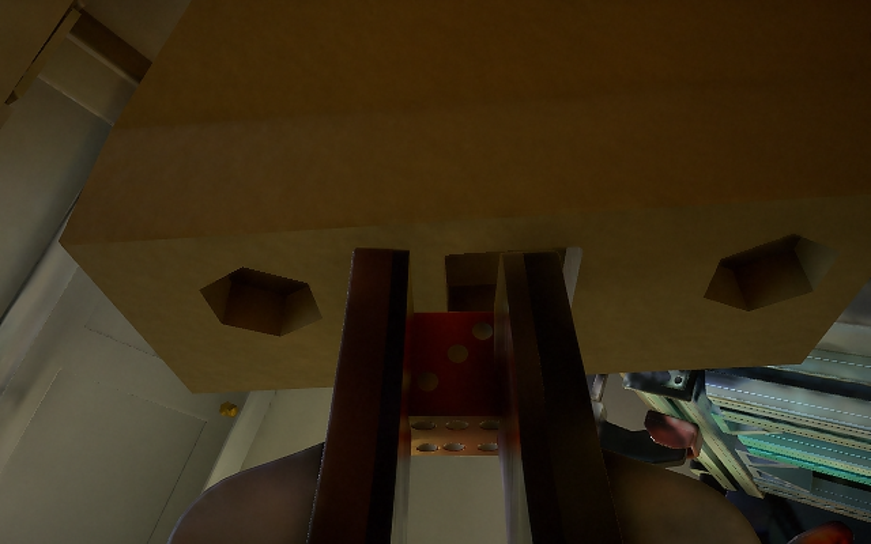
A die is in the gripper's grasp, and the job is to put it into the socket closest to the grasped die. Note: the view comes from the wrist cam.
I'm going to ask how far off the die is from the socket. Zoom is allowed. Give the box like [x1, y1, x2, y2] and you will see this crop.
[260, 84, 720, 544]
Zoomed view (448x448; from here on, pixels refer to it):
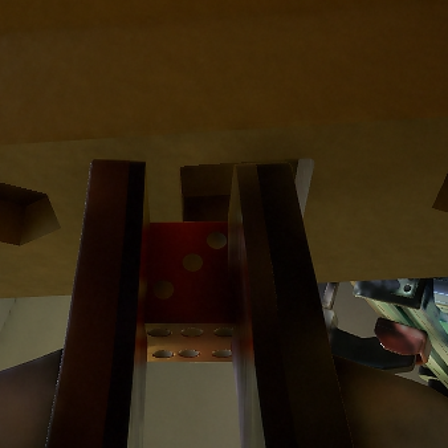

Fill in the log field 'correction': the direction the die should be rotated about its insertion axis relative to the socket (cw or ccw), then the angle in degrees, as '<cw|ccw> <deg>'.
ccw 2

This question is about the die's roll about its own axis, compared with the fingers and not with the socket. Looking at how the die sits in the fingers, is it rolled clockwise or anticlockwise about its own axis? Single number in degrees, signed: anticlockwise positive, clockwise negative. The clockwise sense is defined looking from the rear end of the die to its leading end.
2

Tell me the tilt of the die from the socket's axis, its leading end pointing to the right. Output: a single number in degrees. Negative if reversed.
2

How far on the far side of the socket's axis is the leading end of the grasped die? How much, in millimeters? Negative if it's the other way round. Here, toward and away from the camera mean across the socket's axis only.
-6.4

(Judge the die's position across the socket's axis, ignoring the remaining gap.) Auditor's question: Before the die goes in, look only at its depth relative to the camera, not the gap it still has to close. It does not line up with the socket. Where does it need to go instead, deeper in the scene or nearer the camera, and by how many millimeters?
Deeper in the scene, 6.4 mm
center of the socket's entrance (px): [243, 201]
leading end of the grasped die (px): [188, 246]
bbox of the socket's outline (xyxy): [174, 157, 315, 237]
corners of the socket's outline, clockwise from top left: [174, 166], [315, 157], [302, 230], [183, 237]
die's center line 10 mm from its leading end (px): [188, 312]
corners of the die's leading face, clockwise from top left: [131, 219], [244, 218], [238, 270], [140, 270]
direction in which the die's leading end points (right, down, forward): [0.02, -0.80, 0.60]
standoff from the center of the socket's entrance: 11.8 mm
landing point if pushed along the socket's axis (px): [186, 180]
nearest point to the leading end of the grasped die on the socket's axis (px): [250, 265]
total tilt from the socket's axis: 2°
